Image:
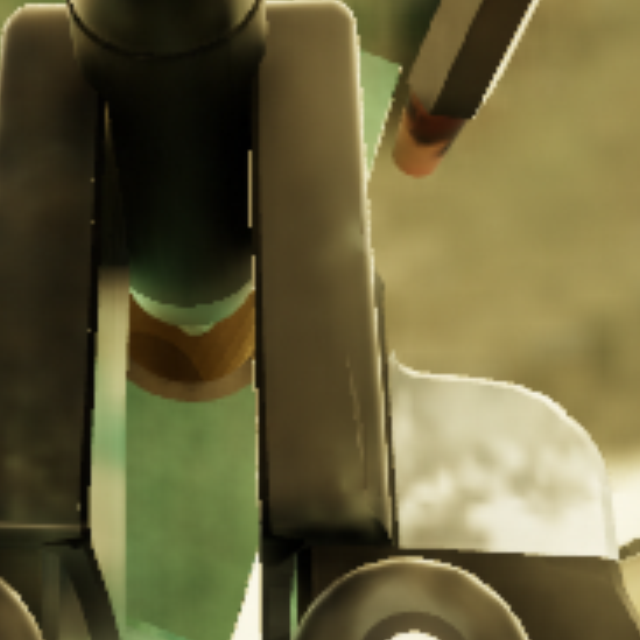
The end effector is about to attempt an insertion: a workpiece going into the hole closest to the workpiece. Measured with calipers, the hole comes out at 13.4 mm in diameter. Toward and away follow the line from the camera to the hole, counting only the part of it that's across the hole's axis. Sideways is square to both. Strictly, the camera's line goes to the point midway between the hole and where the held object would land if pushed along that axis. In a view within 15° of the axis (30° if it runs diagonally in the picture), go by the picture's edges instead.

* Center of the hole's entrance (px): [184, 307]
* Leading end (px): [196, 322]
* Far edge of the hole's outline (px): [218, 245]
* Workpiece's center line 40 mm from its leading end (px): [168, 18]
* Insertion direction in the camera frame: [-0.18, 0.49, 0.86]
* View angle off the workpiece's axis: 28°
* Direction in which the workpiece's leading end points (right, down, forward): [0.09, 0.56, 0.82]
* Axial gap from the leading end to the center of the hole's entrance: 2.7 mm
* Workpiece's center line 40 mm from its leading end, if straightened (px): [338, 64]
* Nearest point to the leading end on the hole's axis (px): [191, 294]
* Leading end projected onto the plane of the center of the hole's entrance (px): [189, 335]

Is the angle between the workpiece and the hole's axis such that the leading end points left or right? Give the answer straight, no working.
Right

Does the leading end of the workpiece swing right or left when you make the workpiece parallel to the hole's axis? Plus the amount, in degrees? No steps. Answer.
Left, 15°

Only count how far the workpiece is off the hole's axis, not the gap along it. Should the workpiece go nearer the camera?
No

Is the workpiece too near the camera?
Yes
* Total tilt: 16°
